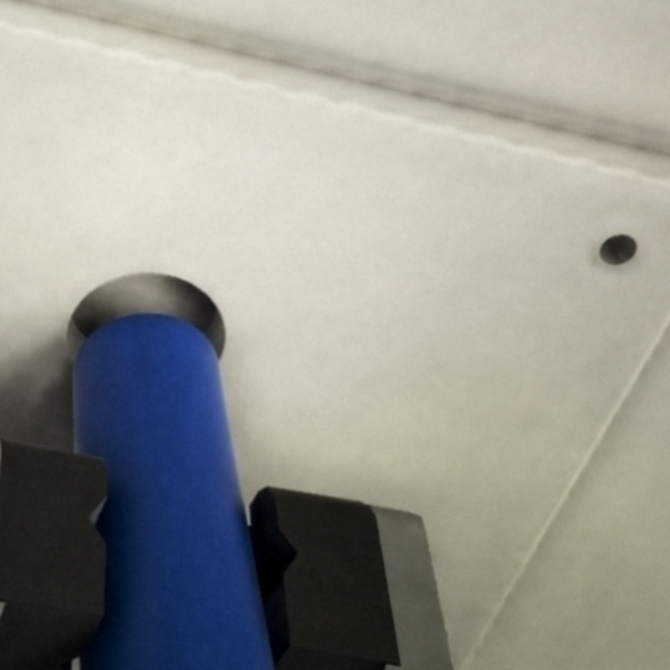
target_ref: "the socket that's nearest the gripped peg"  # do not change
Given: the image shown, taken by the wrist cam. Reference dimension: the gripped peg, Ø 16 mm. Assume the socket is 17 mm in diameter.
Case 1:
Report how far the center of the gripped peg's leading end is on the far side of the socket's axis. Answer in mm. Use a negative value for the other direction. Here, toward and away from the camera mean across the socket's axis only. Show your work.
Leading end at (145, 370), socket at (145, 339)
Gap along the axis ≈ 1.6 mm
Pushed straight in, it lands at (144, 360)
Its miss has a component of 21.7 px further from the camera
Scale that way ≈ 7.22 px/mm
Offset = 21.7 / 7.22 = 3.0 mm
So: 3.0
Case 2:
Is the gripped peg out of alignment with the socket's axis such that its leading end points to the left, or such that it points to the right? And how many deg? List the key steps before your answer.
Leading end at (145, 370)
30 mm back along its center line: (166, 579)
If it were straight, that would be at (157, 581)
The difference has a component of 9.1 px to the right
At about 11.15 px/mm, that's 9.1 / 11.15 = 0.8 mm
Its tail end leans asin(0.8 / 30) = 2° that way, so its leading end points to the left
So: Left, 2°
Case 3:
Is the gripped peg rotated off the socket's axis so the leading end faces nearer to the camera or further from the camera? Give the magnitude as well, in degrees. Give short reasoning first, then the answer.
If it were straight, the gripped peg would be seen about 39° from end-on
It's seen about 39° from end-on
Its tail end leans 39 - 39 = 0°
So: 0°
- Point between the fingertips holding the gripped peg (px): (163, 494)
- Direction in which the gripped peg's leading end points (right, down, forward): [-0.02, -0.49, 0.87]
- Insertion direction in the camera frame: [0.01, -0.49, 0.87]
